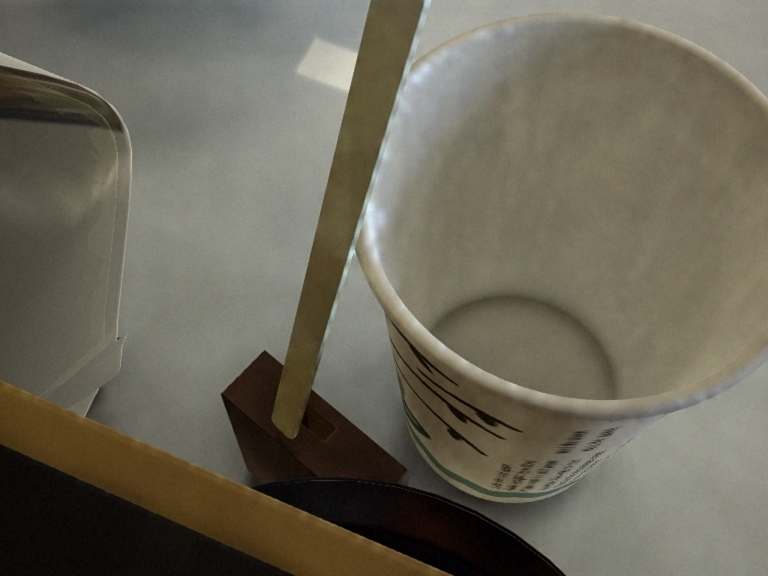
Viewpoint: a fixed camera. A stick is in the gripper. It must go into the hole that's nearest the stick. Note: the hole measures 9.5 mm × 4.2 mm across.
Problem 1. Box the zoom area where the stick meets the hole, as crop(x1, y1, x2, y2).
crop(190, 350, 370, 530)
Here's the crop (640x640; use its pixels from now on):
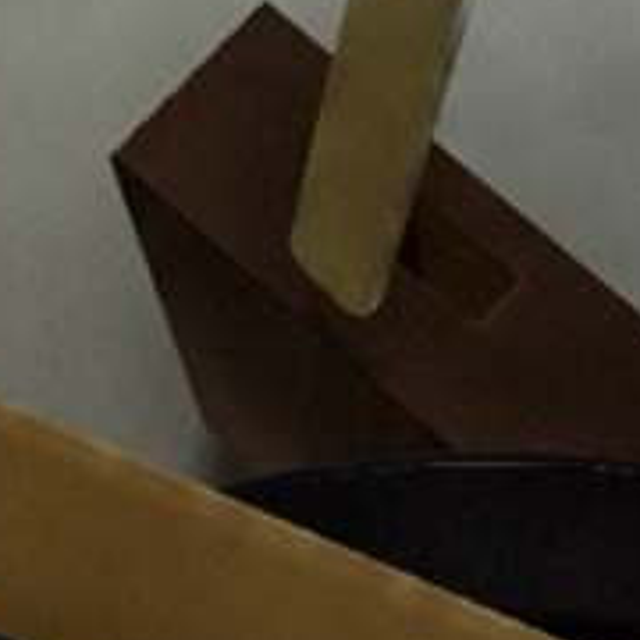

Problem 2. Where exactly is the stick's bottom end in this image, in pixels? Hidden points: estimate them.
[332, 282]

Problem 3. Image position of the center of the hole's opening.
[440, 254]

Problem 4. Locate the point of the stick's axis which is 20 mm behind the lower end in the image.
[366, 154]

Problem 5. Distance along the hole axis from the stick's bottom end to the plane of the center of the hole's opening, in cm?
0.31 cm

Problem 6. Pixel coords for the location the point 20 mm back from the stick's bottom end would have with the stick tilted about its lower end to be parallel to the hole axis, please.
[306, 167]

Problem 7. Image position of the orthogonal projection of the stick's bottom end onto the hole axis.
[438, 237]

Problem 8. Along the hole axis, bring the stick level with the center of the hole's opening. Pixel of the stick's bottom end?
[335, 298]

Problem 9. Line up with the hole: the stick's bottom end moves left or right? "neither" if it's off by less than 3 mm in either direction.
Right

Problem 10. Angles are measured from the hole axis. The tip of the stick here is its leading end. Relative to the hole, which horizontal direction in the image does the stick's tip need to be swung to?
Right

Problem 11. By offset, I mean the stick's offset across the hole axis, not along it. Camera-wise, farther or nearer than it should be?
Nearer

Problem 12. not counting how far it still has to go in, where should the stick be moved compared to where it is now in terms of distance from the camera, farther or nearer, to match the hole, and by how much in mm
farther, 1.5 mm
